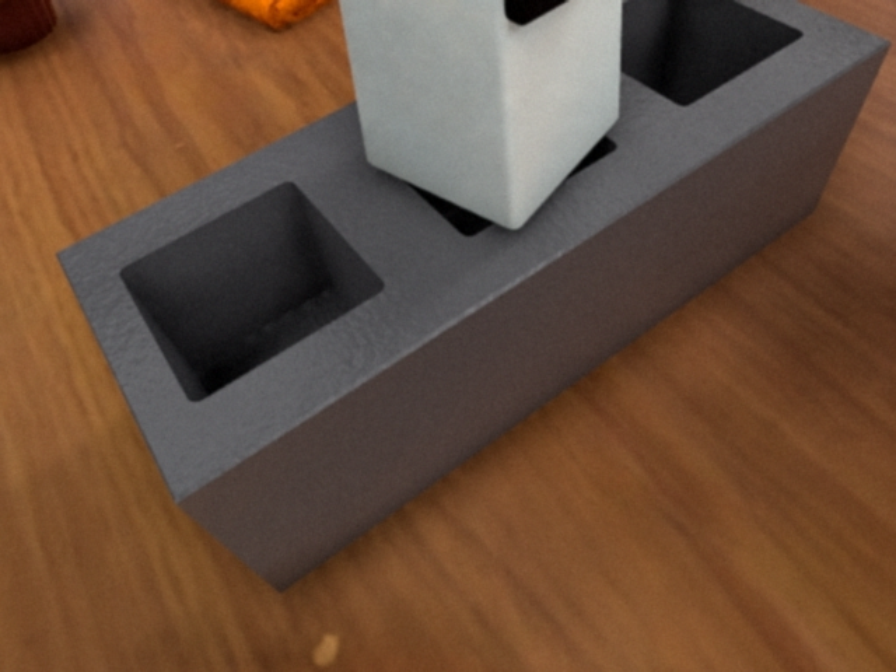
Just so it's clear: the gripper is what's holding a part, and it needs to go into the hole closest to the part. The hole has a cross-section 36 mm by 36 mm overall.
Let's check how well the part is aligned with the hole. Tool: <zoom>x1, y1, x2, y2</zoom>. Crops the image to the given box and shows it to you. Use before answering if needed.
<zoom>280, 0, 770, 490</zoom>
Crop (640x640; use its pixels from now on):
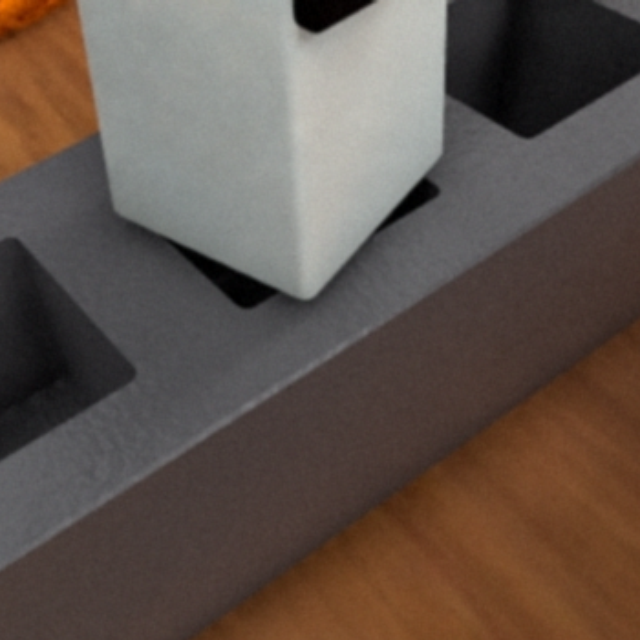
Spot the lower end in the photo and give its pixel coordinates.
(277, 185)
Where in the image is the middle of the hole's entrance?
(270, 187)
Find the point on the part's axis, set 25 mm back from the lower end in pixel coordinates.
(265, 22)
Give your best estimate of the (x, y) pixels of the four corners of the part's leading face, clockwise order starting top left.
(110, 214), (252, 87), (445, 155), (309, 307)
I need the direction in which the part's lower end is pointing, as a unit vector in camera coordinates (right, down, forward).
[0.11, 0.56, 0.82]
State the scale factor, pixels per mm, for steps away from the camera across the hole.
4.4
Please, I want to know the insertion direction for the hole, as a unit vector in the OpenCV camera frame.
[0.11, 0.58, 0.81]
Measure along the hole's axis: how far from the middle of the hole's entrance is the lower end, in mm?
1 mm
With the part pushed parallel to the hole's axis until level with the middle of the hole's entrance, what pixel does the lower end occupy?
(278, 193)
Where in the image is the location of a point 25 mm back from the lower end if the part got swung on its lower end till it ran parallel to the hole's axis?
(266, 20)
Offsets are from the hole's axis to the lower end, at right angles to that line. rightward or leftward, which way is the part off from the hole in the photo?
rightward
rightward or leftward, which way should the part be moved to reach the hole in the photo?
leftward
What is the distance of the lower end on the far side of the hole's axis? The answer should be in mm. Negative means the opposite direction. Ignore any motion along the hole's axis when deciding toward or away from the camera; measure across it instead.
-1
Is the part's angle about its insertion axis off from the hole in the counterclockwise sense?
Yes.
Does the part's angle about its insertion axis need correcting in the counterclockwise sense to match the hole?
No.
